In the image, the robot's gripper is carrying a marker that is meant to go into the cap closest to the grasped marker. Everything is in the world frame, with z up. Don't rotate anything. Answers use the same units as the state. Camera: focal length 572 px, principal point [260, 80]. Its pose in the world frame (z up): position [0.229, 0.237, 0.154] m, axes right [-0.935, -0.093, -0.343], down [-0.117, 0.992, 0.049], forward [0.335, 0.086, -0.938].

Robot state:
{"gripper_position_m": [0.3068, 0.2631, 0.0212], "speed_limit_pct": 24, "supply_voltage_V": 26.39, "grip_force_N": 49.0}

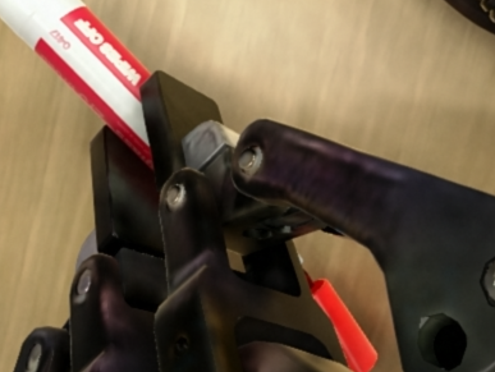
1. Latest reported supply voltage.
26.39 V
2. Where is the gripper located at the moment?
[0.3068, 0.2631, 0.0212]
